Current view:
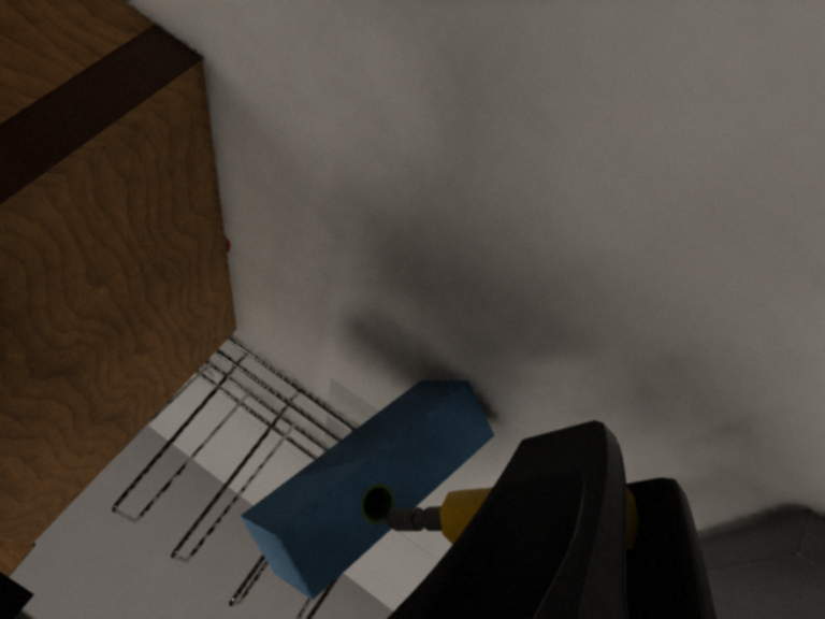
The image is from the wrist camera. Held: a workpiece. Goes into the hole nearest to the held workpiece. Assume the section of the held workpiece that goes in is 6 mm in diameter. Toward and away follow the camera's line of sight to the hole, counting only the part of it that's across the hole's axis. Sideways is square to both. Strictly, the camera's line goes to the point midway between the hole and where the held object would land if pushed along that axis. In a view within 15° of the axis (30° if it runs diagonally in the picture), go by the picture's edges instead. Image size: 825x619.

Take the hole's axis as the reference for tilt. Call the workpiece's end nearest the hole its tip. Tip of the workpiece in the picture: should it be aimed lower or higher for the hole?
higher

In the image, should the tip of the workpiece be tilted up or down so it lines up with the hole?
up

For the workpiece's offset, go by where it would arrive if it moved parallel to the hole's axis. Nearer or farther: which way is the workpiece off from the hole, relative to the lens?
Nearer

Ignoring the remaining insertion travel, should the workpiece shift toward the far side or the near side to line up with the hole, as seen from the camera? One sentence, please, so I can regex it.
It should shift toward the far side.

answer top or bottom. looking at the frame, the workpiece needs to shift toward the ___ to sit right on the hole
top

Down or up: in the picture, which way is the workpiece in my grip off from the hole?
down

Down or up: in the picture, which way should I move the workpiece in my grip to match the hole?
up
